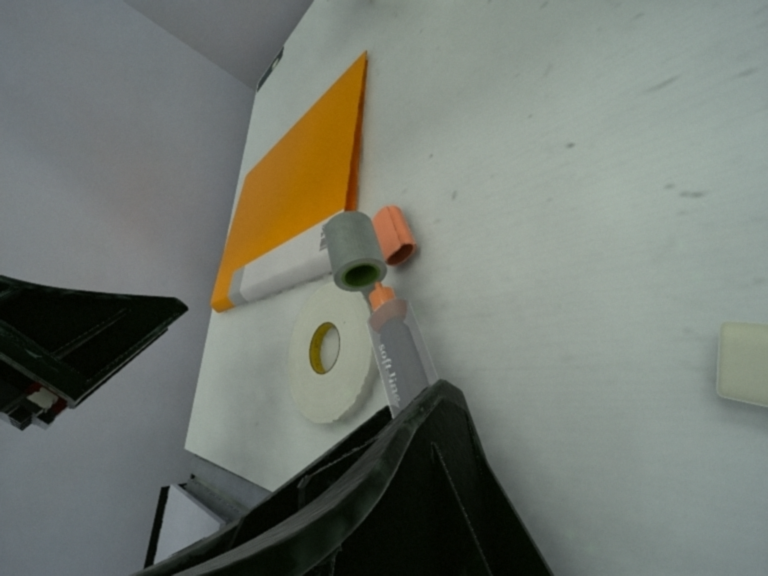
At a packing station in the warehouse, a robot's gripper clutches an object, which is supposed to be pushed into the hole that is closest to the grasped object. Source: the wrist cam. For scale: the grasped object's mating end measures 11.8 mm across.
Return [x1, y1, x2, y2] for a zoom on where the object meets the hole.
[310, 240, 450, 380]
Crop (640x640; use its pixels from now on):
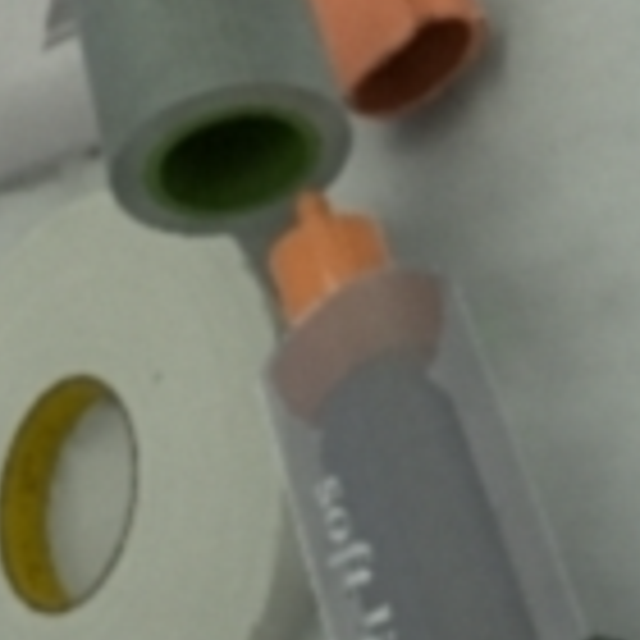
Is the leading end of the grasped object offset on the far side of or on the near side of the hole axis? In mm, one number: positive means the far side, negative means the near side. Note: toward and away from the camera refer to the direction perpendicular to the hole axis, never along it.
2.3
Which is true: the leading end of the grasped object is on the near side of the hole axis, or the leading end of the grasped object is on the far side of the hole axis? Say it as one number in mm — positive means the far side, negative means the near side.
2.3
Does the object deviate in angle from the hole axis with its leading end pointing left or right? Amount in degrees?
Left, 1°
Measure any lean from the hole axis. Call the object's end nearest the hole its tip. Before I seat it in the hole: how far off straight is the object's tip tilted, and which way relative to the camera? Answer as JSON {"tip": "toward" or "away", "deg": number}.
{"tip": "toward", "deg": 2}
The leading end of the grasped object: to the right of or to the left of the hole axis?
Right
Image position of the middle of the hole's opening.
[233, 164]
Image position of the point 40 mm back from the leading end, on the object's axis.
[423, 549]
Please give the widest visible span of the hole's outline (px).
154 px
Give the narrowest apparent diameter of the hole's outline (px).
91 px
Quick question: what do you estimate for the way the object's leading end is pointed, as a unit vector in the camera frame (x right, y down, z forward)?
[-0.27, -0.81, 0.51]
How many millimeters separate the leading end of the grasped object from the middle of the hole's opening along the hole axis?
4.6 mm
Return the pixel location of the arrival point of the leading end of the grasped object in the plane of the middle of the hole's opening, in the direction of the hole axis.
[298, 159]
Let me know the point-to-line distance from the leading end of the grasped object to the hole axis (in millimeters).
7.1 mm
